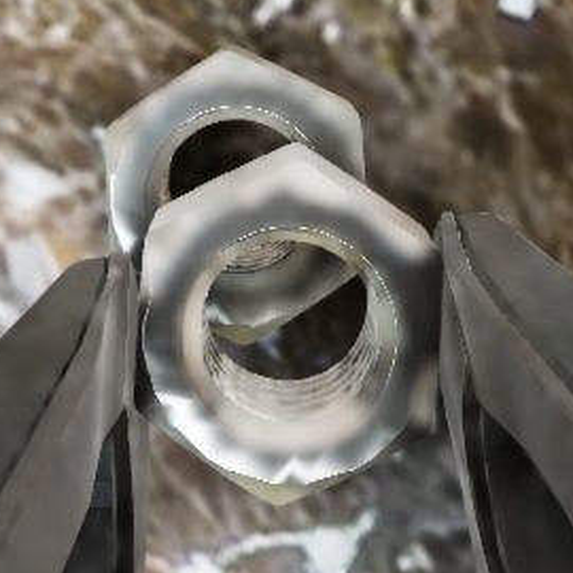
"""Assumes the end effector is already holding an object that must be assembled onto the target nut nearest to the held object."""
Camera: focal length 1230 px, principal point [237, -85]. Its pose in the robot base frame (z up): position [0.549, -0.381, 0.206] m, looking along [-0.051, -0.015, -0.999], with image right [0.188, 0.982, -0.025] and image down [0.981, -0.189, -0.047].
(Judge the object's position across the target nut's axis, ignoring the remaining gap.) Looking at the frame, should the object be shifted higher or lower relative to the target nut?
Higher

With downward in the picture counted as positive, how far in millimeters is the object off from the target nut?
+8 mm

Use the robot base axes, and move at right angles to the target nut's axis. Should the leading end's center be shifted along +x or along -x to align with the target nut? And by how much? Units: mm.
8 mm -x

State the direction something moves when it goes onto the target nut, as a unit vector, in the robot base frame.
[0.00, 0.00, -1.00]

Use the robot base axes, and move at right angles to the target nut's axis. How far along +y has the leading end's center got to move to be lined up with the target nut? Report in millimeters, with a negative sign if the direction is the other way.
-3

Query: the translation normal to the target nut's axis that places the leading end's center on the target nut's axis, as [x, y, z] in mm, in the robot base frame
[-8.4, -2.9, 0.0]

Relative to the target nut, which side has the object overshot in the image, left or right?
Right

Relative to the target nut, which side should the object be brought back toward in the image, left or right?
Left
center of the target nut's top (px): [236, 198]
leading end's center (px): [285, 294]
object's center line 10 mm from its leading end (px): [288, 327]
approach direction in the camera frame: [0.02, 0.05, 1.00]
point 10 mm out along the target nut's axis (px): [233, 220]
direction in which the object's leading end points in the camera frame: [0.02, 0.04, 1.00]

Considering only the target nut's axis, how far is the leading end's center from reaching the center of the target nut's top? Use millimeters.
Hard to tell from nearly end-on: probably 0 to 11 mm. A side view would help.
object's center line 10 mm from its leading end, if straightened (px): [287, 327]
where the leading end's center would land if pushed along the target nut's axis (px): [285, 284]
